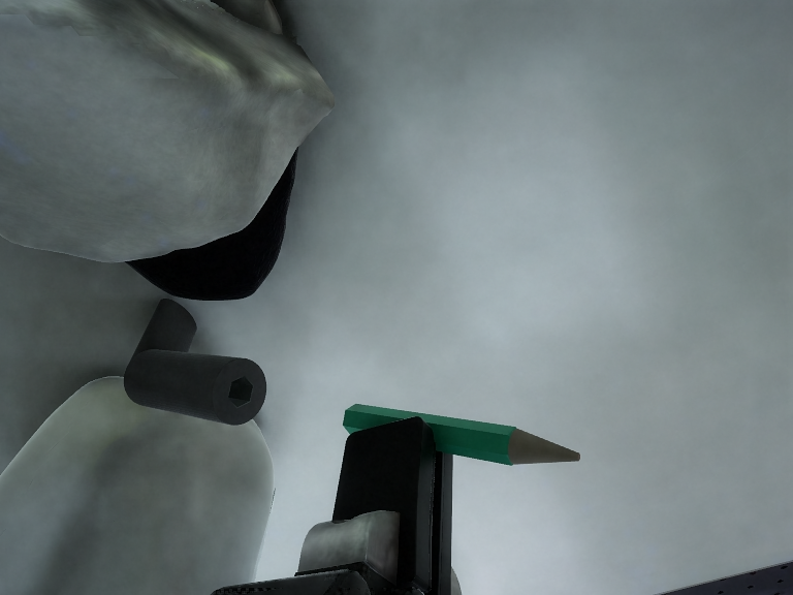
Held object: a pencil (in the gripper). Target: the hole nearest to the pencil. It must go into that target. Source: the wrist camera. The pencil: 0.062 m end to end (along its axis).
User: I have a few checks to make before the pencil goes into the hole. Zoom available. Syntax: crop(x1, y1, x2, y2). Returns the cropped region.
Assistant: crop(190, 290, 410, 510)
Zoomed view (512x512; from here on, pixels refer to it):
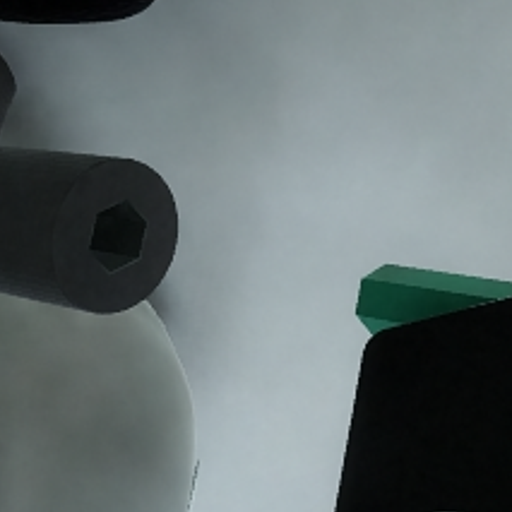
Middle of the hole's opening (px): [118, 236]
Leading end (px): [376, 299]
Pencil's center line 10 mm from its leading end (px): [443, 310]
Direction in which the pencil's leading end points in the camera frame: [-0.80, 0.01, 0.60]
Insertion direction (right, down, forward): [-0.80, 0.00, 0.60]
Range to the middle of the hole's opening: 17.1 cm
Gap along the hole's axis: 34.8 mm
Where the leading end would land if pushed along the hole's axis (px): [180, 265]
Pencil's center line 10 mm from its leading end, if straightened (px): [443, 310]
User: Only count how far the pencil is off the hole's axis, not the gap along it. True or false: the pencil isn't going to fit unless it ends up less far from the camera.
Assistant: True
